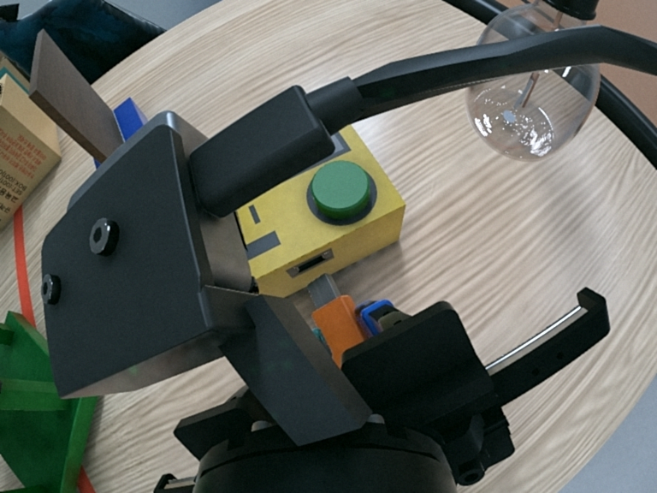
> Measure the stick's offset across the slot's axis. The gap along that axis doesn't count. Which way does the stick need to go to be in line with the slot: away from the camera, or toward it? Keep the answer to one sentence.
It needs to go toward the camera.
